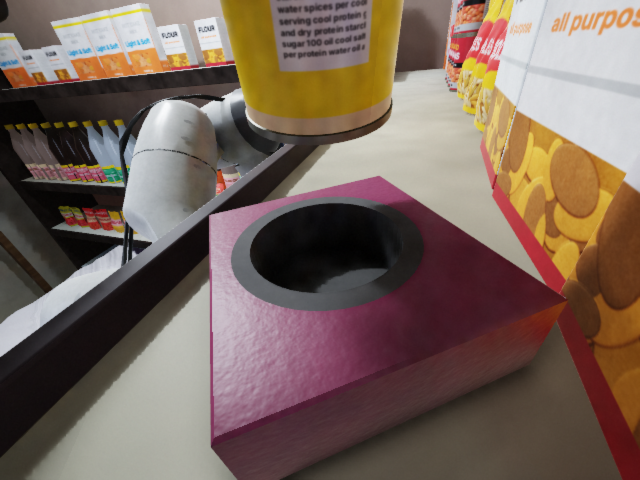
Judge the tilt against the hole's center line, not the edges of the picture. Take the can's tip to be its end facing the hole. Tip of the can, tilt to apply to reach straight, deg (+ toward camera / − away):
13°
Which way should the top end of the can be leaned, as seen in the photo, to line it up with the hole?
Left
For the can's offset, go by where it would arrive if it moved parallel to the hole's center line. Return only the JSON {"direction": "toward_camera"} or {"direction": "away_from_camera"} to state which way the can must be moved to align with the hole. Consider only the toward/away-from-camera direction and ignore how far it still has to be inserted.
{"direction": "toward_camera"}
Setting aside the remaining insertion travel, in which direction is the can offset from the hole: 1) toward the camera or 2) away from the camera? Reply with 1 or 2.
2
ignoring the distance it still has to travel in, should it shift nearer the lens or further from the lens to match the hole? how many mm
nearer the lens, 30.2 mm
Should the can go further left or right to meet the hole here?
left
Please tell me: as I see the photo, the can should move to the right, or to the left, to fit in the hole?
To the left
